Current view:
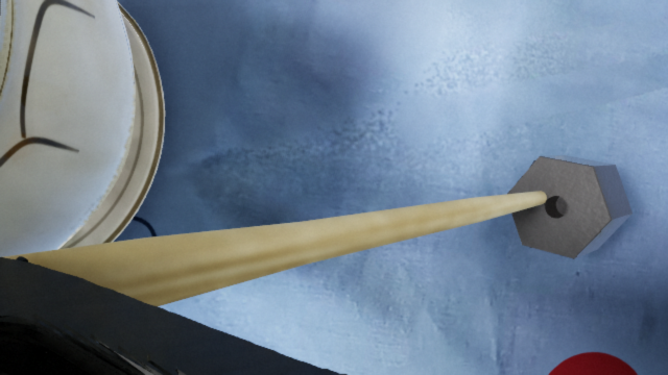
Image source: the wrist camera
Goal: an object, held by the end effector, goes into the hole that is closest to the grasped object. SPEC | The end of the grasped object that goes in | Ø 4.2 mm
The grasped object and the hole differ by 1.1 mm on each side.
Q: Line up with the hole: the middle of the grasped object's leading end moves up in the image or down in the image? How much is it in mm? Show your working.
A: Leading end at (541, 197), hole at (556, 207)
Gap along the axis ≈ 0.7 mm
Pushed straight in, it lands at (542, 197)
Its miss has a component of 12.1 px up in the image
Scale that way ≈ 3.45 px/mm
Offset = 12.1 / 3.45 = 3.5 mm
Final answer: down, 3.5 mm
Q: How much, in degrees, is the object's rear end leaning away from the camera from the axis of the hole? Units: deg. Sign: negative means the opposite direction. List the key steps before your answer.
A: If it were straight, the object would be seen about 19° from end-on
It's seen about 17° from end-on
Its rear end leans 19 - 17 = 2° toward the camera, so its leading end points away from the camera
Final answer: -2
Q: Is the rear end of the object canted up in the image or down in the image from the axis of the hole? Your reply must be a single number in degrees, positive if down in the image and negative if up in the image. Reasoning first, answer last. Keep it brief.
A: Leading end at (541, 197)
50 mm back along its center line: (477, 209)
If it were straight, that would be at (470, 208)
The difference has a component of 2.0 px down in the image
At about 4.29 px/mm, that's 2.0 / 4.29 = 0.5 mm
Its rear end leans asin(0.5 / 50) = 1° that way, so its leading end points up in the image
Final answer: +1
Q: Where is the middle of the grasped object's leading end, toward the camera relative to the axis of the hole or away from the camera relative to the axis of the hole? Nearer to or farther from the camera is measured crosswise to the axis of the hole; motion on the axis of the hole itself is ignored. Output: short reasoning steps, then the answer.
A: Leading end at (541, 197), hole at (556, 207)
Gap along the axis ≈ 0.7 mm
Pushed straight in, it lands at (542, 197)
Its miss has a component of 11.5 px away from the camera
Scale that way ≈ 3.41 px/mm
Offset = 11.5 / 3.41 = 3.4 mm
Final answer: away
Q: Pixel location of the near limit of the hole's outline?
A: (567, 205)
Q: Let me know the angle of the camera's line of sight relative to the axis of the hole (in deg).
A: 18 degrees
